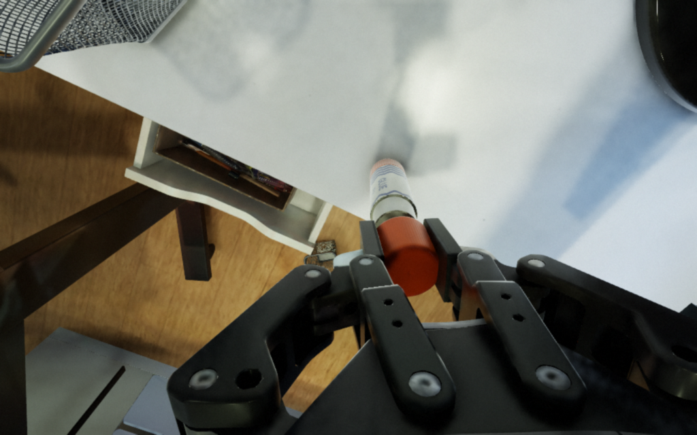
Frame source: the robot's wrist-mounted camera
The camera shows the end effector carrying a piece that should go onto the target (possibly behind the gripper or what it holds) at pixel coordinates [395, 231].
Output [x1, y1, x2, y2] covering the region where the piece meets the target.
[320, 180, 430, 290]
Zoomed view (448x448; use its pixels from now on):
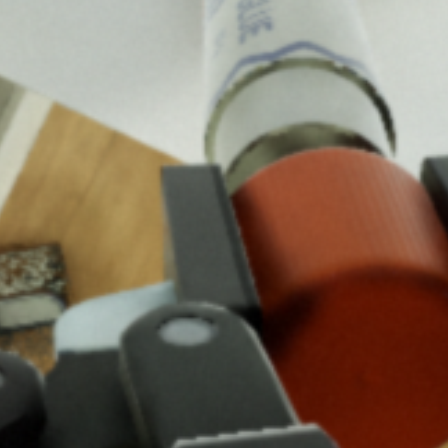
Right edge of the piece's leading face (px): [439, 226]
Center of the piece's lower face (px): [323, 249]
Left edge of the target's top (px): [217, 221]
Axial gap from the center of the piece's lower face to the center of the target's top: 17.0 mm
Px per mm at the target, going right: 7.9
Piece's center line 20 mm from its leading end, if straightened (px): [338, 339]
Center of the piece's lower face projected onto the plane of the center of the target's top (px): [313, 186]
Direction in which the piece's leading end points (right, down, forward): [-0.05, -0.48, 0.87]
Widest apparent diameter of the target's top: 187 px
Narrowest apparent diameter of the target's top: 165 px
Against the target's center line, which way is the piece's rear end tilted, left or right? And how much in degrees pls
Right, 5°
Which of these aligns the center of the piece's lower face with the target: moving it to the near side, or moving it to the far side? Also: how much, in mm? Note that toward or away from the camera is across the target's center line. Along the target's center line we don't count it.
Far side, 2.8 mm
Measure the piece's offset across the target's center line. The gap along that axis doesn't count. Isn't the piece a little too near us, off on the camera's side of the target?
Yes
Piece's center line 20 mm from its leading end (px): [358, 353]
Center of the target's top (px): [309, 207]
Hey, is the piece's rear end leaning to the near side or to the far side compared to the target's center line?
Far side
